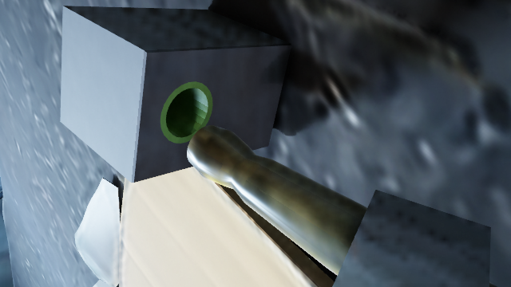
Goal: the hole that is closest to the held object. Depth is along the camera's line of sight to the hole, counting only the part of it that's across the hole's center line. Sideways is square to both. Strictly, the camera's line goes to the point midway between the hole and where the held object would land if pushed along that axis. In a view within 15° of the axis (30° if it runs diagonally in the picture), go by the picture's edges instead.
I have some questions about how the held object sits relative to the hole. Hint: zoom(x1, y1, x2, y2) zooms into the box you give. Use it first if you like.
zoom(40, 17, 310, 287)
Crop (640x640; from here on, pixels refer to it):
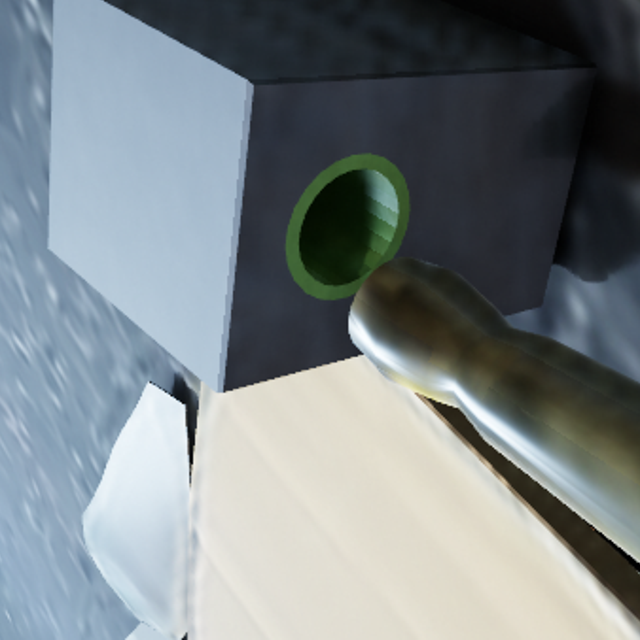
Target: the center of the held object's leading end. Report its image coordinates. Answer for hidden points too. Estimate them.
[374, 294]
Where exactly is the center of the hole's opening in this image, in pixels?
[350, 228]
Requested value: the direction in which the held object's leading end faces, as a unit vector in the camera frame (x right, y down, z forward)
[-0.73, -0.44, 0.52]
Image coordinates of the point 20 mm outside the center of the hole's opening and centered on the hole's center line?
[493, 318]
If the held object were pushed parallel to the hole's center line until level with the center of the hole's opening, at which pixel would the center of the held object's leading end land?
[308, 250]
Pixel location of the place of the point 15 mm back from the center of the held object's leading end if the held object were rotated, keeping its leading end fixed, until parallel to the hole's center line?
[489, 372]
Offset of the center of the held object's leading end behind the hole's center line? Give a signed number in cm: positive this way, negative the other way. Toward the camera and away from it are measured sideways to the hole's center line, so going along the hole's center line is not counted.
-0.31
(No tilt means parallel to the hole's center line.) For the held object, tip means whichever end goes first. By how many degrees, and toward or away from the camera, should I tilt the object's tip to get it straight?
4 degrees, away from the camera.
